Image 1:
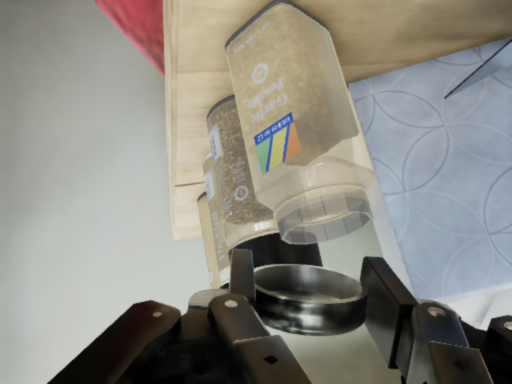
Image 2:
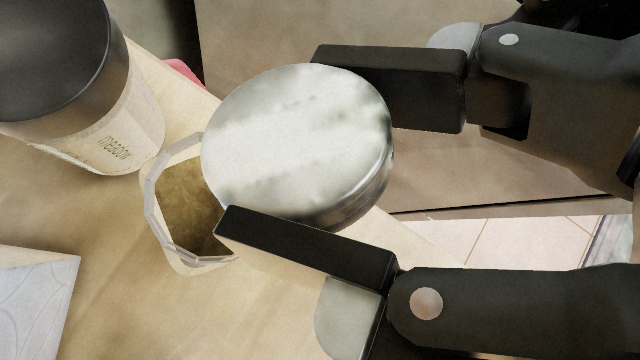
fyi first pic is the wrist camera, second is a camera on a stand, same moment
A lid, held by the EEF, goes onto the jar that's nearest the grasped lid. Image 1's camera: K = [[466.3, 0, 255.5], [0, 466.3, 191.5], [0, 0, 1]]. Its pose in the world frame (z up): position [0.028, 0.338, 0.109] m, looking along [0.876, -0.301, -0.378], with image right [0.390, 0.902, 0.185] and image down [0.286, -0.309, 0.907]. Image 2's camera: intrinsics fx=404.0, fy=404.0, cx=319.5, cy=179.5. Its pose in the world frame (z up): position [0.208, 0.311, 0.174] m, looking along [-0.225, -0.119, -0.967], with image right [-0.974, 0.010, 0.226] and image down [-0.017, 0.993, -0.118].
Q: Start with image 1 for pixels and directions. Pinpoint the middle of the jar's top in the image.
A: [326, 229]
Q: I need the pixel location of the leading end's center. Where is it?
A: [306, 281]
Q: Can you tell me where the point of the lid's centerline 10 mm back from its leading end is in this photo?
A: [303, 307]
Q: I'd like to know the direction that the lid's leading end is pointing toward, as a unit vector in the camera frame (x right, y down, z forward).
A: [0.08, -0.99, -0.12]
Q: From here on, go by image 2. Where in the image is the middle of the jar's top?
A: [214, 195]
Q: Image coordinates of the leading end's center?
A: [302, 158]
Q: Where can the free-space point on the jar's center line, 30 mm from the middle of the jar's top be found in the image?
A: [211, 184]
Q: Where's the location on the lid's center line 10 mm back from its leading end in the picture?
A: [293, 133]
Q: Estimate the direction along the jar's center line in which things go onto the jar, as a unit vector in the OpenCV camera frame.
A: [-0.23, 0.12, 0.97]
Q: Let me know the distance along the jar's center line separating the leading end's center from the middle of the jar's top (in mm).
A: 22.3 mm
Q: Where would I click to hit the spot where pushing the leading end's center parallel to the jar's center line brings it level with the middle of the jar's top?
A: [288, 171]
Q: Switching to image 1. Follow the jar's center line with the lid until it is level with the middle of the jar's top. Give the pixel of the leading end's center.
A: [293, 222]
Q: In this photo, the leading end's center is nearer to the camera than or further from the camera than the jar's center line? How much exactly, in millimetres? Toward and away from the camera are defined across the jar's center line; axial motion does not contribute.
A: nearer, 18.9 mm
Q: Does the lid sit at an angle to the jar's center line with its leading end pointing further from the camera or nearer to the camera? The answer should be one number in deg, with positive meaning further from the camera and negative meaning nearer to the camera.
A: -28
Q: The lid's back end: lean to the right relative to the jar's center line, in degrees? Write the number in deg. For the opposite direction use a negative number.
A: -19
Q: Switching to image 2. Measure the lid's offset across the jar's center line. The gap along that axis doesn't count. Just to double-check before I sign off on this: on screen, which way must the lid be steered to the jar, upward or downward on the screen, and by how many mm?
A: Downward, 7.8 mm
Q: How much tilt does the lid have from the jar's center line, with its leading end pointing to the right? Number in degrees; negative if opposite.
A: 21
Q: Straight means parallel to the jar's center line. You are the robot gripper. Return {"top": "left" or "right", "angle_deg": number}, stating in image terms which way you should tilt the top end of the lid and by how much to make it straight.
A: {"top": "right", "angle_deg": 21}
